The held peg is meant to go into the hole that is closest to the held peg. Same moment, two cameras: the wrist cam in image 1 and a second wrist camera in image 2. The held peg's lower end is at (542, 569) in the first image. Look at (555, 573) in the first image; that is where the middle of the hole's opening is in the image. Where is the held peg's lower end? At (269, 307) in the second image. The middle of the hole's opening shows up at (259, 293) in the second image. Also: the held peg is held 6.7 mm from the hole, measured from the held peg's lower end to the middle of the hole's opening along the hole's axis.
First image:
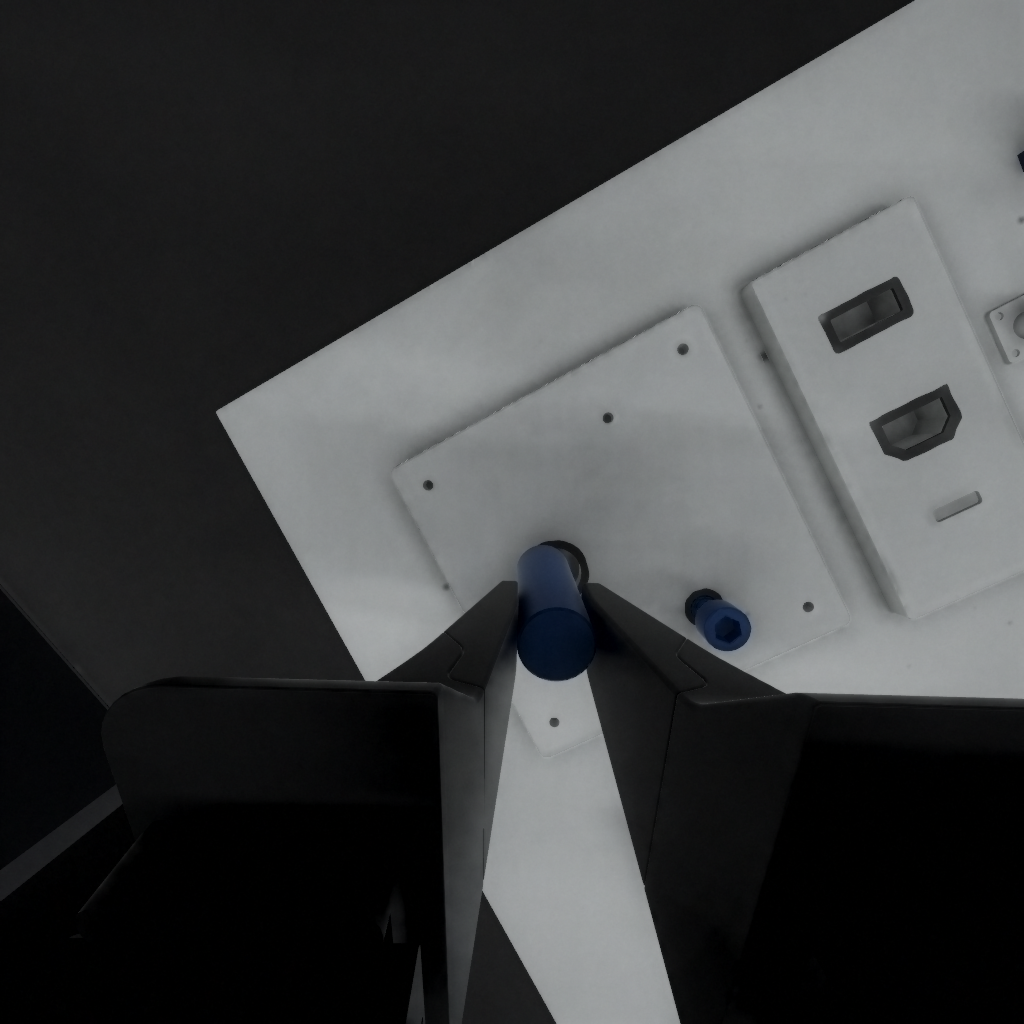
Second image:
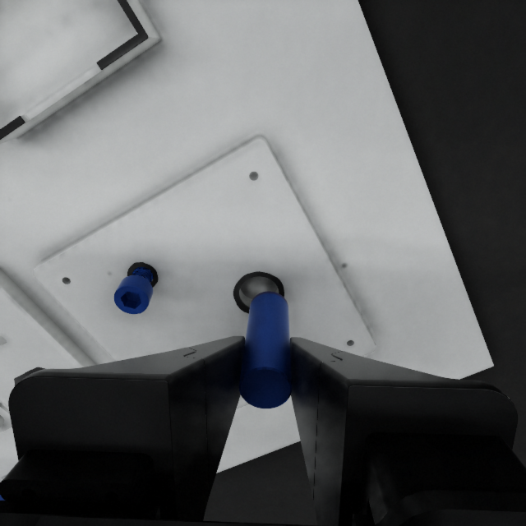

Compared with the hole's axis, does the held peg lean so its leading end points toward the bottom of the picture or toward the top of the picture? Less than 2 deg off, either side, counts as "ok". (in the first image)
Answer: Up

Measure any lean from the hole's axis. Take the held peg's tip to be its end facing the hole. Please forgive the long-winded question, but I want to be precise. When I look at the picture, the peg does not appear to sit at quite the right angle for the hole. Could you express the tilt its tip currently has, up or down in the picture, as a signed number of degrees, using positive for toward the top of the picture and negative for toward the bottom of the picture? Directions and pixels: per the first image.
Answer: +5°

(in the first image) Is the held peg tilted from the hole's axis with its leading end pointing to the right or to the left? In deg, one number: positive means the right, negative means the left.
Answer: -3

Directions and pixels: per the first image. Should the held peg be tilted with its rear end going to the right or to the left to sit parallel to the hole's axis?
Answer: Left

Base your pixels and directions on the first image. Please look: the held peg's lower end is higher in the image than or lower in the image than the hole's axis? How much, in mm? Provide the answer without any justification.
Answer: 2.9 mm higher
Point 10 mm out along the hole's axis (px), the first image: (555, 581)
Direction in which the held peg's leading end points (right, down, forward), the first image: [0.01, -0.18, 0.98]
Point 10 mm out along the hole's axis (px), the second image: (259, 306)
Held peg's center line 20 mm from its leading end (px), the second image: (267, 334)
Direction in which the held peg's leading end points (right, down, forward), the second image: [0.04, -0.40, 0.92]
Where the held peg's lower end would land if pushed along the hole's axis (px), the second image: (268, 299)
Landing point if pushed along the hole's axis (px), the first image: (542, 565)

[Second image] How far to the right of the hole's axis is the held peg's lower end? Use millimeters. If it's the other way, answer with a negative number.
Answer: +4.1
